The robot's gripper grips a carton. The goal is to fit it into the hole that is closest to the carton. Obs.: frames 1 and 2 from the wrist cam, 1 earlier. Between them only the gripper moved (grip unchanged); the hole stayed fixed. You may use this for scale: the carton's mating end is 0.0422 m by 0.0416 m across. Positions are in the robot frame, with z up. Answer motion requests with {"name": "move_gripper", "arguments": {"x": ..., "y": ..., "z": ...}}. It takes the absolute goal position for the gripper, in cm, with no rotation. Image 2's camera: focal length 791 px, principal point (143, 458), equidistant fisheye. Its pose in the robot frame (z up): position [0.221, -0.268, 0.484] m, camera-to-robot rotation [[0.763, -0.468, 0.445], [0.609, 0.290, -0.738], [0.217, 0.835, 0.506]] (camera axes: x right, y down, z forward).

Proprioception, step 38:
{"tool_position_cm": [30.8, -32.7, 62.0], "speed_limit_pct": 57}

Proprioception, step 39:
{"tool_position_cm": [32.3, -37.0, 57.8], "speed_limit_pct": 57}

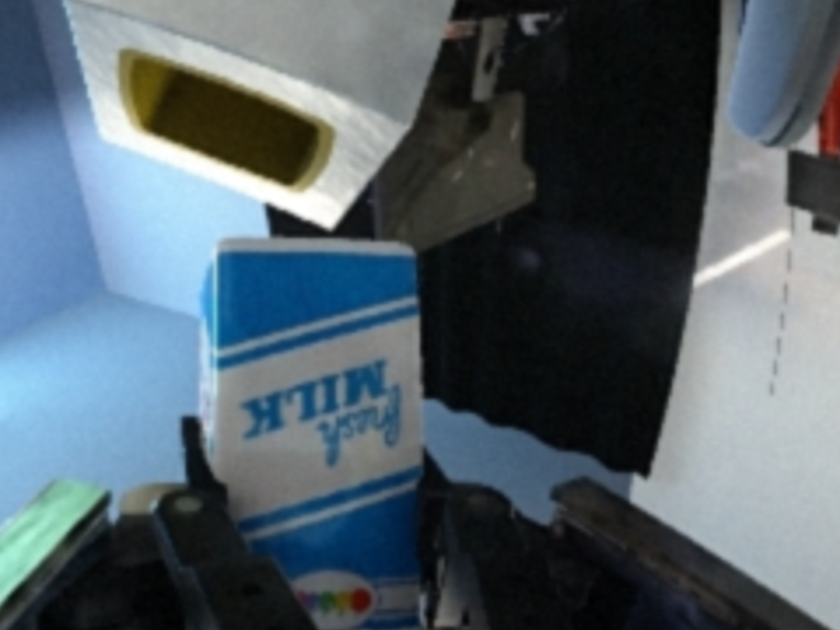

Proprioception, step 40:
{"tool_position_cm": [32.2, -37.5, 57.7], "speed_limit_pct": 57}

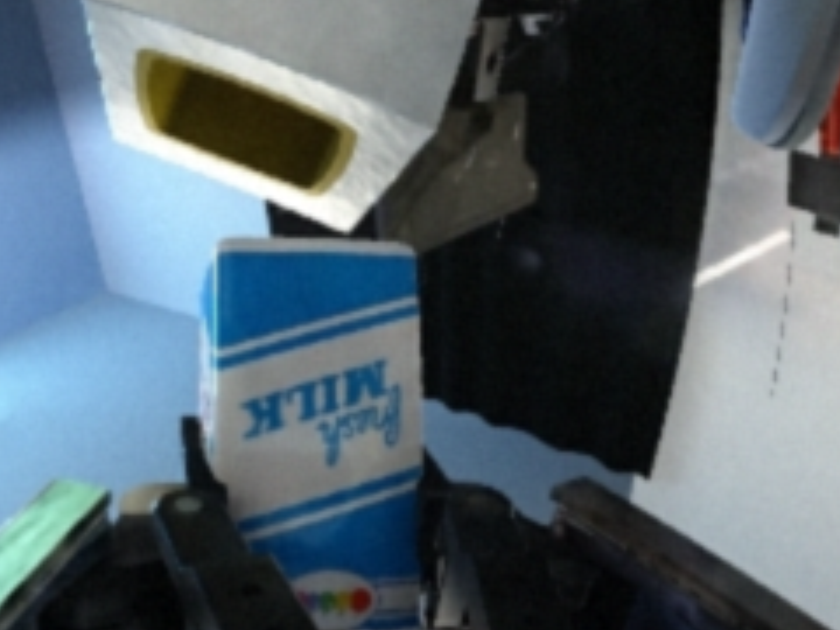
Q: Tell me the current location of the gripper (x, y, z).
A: [32.2, -37.5, 57.7]
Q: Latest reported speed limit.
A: 57%
